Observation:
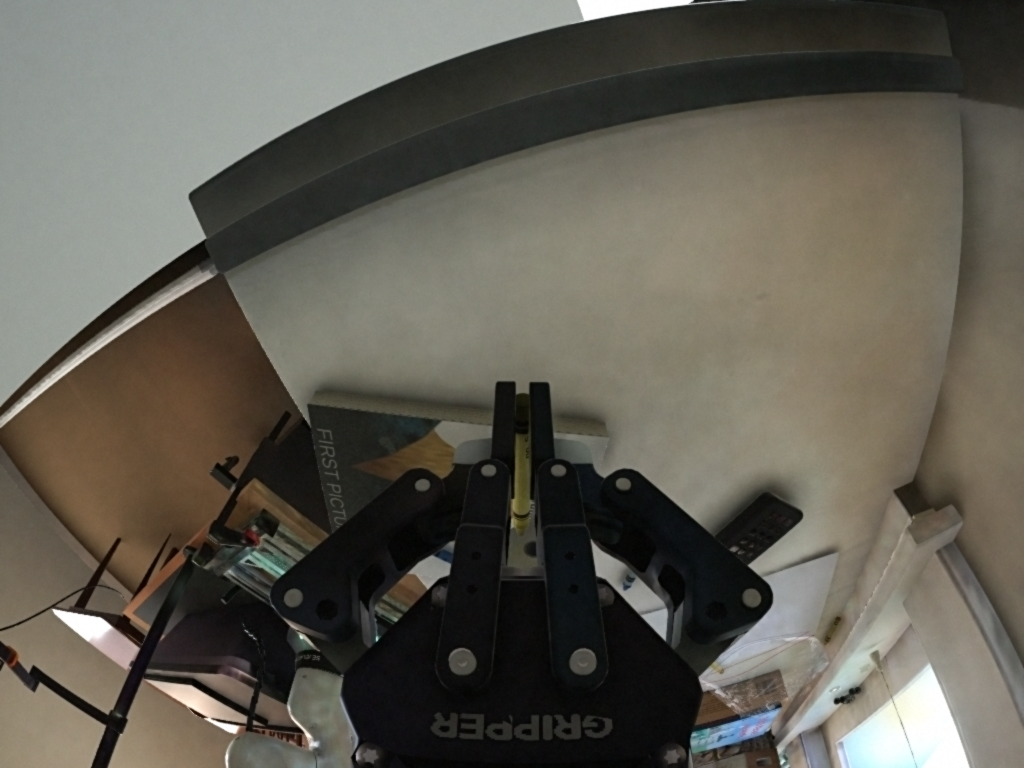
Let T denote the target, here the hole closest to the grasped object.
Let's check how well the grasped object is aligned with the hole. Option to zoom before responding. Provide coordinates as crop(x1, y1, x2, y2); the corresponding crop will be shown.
crop(470, 480, 570, 580)
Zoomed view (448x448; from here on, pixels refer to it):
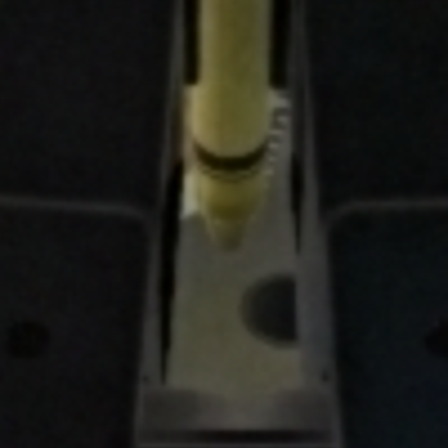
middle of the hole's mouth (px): (288, 309)
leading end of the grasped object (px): (228, 244)
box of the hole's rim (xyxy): [248, 279, 328, 341]
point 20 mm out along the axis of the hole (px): (294, 195)
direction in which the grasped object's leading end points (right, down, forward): [0.01, 0.77, 0.63]
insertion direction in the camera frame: [0.00, 0.85, 0.53]
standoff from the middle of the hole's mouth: 3 mm
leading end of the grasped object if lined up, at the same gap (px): (289, 293)
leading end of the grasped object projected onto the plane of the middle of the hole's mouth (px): (228, 260)

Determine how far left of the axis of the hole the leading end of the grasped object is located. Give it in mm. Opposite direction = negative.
7

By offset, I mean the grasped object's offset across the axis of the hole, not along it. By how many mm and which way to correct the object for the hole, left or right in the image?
7 mm right

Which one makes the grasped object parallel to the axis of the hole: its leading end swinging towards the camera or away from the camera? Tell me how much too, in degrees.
towards, 7°

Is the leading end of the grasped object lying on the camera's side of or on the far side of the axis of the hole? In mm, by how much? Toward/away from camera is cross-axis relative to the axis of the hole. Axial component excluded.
far side, 7 mm
